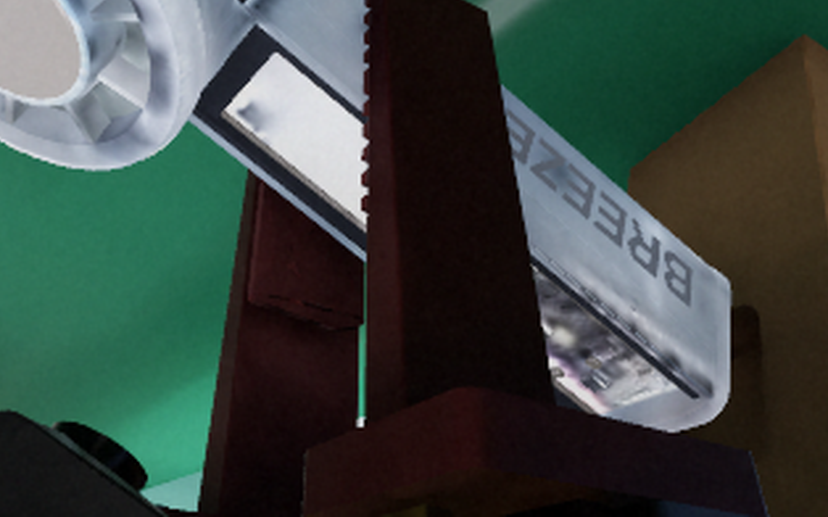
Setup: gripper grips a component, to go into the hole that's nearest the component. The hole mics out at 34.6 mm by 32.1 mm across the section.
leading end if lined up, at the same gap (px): x=657, y=377

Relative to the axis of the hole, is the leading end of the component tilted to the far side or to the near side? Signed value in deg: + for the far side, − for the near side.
5

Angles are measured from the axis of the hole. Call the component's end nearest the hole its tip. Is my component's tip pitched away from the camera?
Yes.

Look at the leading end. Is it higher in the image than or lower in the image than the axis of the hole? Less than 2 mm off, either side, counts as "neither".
higher

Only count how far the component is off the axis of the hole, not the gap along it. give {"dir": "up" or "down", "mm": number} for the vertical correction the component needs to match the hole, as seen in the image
{"dir": "down", "mm": 3.2}
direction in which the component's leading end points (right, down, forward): [0.76, 0.64, 0.15]
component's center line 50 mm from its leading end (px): x=469, y=198
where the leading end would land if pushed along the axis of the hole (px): x=703, y=386
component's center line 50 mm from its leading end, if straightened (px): x=445, y=221
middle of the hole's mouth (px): x=696, y=402

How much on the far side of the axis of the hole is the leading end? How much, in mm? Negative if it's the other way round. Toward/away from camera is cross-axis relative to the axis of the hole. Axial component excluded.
0.4

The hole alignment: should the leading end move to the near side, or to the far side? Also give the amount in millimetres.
near side, 0.4 mm
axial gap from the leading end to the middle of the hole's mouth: 9.1 mm
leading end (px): x=664, y=361
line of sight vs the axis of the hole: 56 degrees
